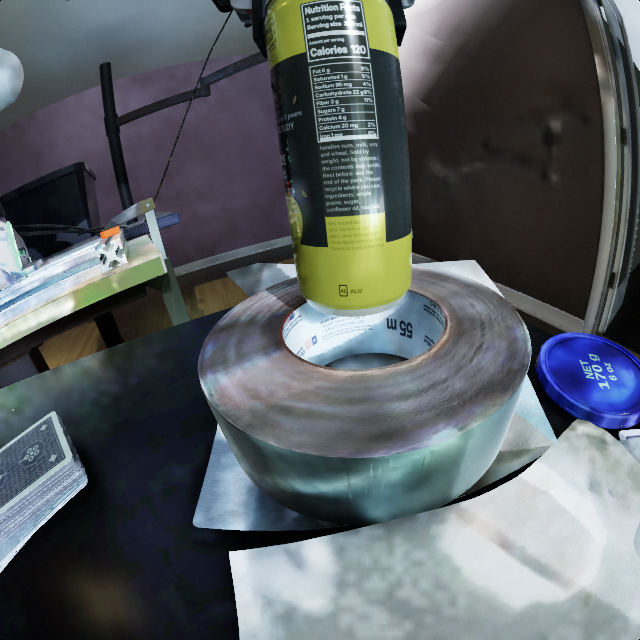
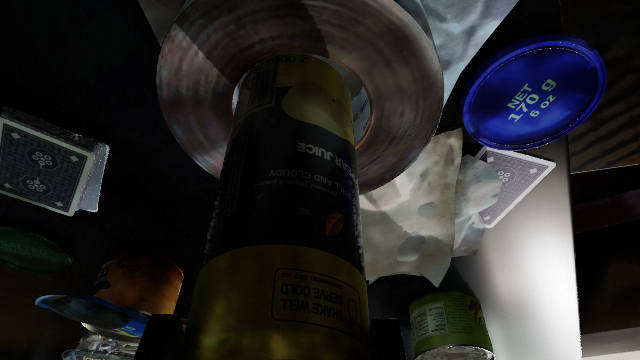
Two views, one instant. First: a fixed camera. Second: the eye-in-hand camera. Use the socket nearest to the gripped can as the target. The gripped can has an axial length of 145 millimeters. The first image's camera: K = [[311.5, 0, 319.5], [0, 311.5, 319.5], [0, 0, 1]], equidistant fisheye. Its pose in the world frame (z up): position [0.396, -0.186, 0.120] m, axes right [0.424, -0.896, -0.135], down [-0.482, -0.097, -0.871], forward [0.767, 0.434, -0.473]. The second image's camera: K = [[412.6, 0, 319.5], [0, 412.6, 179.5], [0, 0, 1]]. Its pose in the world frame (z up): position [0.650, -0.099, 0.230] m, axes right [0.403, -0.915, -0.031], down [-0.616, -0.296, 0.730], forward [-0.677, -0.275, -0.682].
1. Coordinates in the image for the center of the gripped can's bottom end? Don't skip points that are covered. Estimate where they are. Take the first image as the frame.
(355, 294)
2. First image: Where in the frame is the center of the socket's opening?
(362, 318)
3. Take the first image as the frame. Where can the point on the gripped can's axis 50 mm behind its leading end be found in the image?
(348, 194)
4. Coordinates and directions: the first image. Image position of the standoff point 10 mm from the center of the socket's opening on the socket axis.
(361, 299)
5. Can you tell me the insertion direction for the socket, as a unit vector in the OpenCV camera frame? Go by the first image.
[0.13, 0.87, 0.47]
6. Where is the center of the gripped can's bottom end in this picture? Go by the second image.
(296, 94)
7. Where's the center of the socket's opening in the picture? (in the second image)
(301, 114)
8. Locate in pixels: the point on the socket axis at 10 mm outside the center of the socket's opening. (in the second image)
(299, 126)
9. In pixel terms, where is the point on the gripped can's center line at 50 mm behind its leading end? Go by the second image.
(291, 164)
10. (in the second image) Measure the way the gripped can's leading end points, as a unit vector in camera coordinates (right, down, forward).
[0.00, -0.74, 0.68]
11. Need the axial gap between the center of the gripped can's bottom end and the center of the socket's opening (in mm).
5.1 mm
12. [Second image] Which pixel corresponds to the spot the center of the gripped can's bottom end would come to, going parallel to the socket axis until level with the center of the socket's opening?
(296, 89)
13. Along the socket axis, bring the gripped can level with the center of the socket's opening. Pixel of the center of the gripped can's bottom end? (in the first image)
(356, 303)
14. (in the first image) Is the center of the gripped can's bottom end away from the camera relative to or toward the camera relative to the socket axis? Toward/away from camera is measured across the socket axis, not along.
Away
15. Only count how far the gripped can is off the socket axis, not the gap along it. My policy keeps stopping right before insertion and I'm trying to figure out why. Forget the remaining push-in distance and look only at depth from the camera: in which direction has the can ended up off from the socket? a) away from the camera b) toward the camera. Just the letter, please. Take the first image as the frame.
a
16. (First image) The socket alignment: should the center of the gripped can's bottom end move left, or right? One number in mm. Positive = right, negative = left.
2.5
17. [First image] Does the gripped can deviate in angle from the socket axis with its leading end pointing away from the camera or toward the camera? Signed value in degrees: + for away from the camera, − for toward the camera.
0
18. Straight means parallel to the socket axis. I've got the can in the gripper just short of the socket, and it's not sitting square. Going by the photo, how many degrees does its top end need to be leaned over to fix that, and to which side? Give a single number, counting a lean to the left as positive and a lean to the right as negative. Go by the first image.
2°
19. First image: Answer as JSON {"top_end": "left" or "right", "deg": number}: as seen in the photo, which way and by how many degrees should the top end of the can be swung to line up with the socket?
{"top_end": "left", "deg": 2}
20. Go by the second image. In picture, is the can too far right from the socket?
No
